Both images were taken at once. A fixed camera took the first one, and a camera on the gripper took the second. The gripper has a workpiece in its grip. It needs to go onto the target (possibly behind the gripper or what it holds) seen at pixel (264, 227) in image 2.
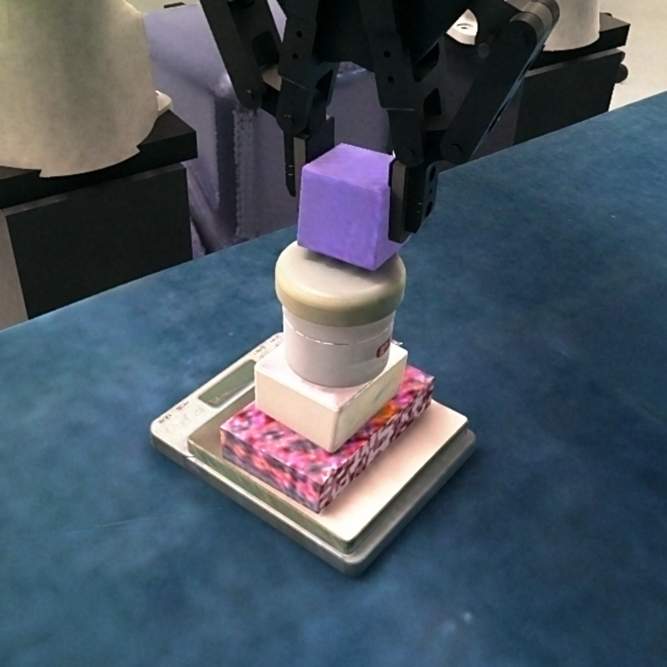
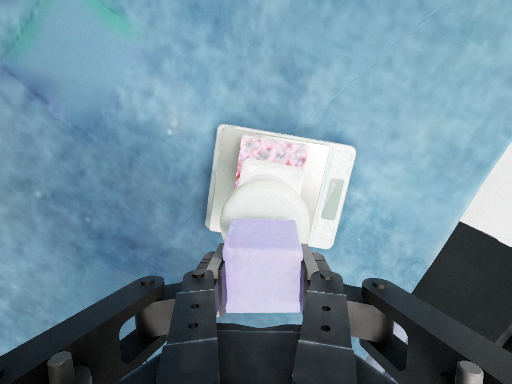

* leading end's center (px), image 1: (353, 243)
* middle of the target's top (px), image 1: (341, 260)
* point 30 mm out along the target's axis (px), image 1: (344, 197)
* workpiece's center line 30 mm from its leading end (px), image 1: (360, 177)
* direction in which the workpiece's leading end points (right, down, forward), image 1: [-0.09, 0.84, 0.54]
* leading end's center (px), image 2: (263, 245)
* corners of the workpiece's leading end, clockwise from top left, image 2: (230, 218), (296, 217), (295, 270), (233, 270)
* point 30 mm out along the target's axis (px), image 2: (263, 249)
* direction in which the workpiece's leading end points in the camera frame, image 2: [0.04, -0.34, 0.94]
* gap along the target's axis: 3 mm
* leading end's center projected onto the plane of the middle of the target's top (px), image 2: (263, 243)
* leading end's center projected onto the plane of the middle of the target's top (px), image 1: (352, 249)

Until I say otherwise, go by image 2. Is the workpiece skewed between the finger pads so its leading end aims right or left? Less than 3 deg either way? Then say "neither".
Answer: neither

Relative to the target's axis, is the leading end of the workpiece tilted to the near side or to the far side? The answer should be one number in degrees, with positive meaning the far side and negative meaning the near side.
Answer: -6.3

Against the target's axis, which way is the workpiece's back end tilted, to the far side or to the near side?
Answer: far side

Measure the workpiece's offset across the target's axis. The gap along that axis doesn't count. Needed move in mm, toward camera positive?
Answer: 10 mm

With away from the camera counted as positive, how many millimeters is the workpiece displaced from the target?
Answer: 10 mm

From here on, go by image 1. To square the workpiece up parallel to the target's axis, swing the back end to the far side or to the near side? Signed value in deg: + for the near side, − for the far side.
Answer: 5.7
